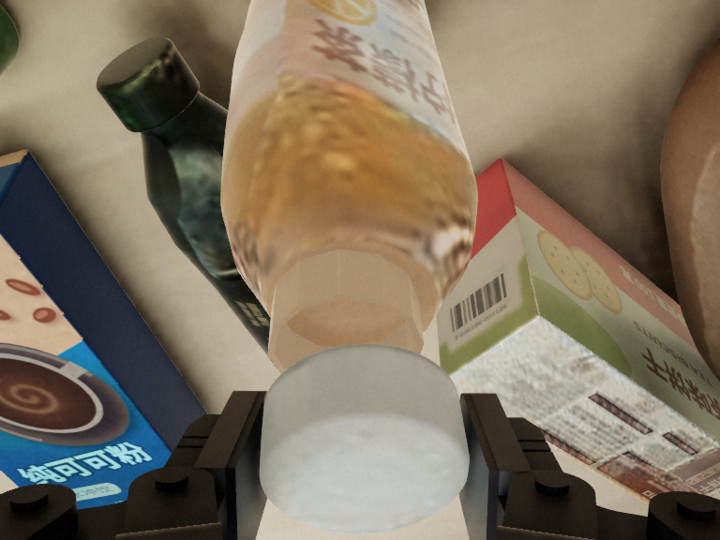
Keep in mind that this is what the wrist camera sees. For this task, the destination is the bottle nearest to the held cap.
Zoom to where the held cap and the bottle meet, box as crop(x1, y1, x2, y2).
crop(250, 220, 570, 540)
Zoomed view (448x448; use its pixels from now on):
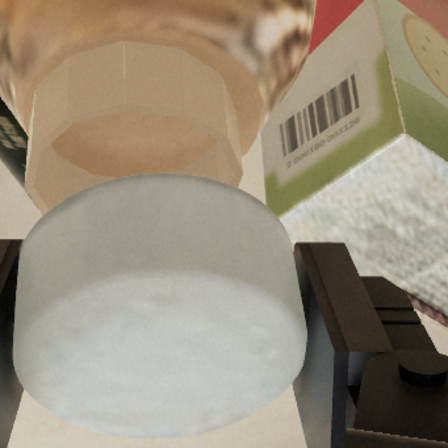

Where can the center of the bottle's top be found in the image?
[133, 181]

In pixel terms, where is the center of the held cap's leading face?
[155, 263]

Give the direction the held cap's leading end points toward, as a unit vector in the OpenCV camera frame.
[-0.05, -0.66, 0.75]

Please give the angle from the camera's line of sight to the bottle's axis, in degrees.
49°

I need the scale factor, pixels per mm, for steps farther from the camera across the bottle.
4.4

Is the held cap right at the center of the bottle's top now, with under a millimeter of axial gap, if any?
No

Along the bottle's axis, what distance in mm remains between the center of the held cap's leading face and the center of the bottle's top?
15.3 mm

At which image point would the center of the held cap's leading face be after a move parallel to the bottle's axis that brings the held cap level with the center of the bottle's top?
[153, 181]

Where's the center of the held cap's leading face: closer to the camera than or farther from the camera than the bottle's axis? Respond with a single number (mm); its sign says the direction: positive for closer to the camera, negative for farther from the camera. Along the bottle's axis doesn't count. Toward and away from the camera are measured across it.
-0.2

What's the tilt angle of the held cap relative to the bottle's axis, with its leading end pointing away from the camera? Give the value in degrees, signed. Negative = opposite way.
+1

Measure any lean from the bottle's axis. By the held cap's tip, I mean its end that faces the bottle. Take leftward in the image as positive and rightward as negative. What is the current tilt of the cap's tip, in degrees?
2°

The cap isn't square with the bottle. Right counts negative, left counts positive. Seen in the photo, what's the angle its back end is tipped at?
-2°

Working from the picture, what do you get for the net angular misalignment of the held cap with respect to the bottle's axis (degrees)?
2°
